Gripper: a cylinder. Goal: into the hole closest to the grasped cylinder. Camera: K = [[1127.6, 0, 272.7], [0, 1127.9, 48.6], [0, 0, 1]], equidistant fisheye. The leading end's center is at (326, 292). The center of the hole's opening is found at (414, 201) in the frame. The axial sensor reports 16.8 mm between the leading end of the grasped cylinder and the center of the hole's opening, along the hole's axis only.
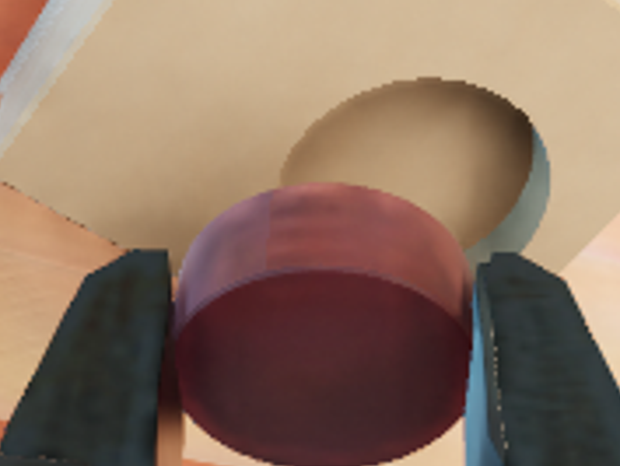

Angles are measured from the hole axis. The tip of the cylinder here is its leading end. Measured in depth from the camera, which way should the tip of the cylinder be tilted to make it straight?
Away from the camera
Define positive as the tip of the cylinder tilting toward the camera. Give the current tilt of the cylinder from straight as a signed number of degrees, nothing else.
3
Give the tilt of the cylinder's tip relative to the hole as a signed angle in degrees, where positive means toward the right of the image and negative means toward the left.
+8°
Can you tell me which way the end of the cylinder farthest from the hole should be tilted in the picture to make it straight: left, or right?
Right
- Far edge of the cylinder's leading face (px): (352, 386)
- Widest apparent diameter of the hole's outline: 282 px
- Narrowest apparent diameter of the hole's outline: 224 px
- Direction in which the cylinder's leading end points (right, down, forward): [0.05, -0.53, 0.84]
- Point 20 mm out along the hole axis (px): (439, 286)
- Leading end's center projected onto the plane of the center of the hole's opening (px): (314, 221)
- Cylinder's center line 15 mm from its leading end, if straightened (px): (338, 366)
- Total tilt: 8°
